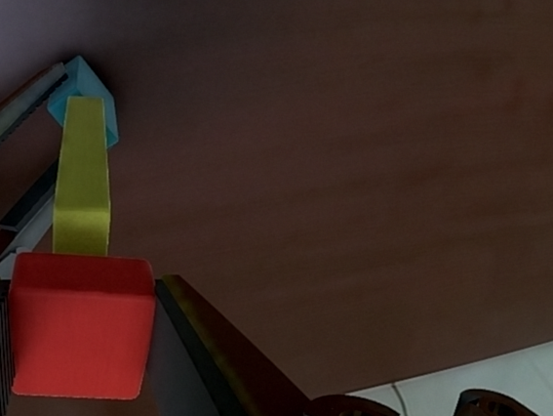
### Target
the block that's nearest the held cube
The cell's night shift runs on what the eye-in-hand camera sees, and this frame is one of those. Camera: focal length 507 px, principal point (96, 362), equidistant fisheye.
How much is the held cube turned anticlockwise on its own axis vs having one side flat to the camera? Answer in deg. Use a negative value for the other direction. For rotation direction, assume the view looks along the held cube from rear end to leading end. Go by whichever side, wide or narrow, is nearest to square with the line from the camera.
-5

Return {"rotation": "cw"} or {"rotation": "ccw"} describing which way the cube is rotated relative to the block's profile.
{"rotation": "cw"}

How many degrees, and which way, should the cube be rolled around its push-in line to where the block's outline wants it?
2° counterclockwise.

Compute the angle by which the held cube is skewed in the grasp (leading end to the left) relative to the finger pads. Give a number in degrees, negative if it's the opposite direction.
0

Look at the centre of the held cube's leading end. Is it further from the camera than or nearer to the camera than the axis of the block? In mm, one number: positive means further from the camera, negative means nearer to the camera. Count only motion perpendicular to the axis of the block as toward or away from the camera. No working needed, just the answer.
4

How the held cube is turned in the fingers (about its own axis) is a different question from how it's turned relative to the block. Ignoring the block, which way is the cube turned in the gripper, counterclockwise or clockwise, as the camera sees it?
It's turned clockwise in the gripper.

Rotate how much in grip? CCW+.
+4°

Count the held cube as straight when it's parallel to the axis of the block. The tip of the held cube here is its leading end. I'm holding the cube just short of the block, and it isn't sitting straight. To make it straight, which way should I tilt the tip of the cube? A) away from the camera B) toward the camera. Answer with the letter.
B

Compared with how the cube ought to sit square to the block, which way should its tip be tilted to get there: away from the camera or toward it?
Toward it

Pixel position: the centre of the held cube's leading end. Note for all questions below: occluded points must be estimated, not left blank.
(78, 307)

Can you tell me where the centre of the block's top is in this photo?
(79, 260)

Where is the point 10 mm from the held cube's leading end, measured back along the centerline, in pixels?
(79, 335)

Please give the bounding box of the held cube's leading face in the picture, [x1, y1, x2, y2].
[15, 248, 152, 357]

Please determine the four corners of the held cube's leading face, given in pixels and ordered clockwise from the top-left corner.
(15, 248), (152, 257), (132, 357), (15, 351)

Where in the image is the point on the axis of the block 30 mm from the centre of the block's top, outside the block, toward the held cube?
(78, 348)

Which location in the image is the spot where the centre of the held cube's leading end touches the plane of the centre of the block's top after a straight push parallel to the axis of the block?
(79, 274)

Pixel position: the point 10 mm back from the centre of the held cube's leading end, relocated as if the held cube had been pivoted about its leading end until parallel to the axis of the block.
(78, 337)
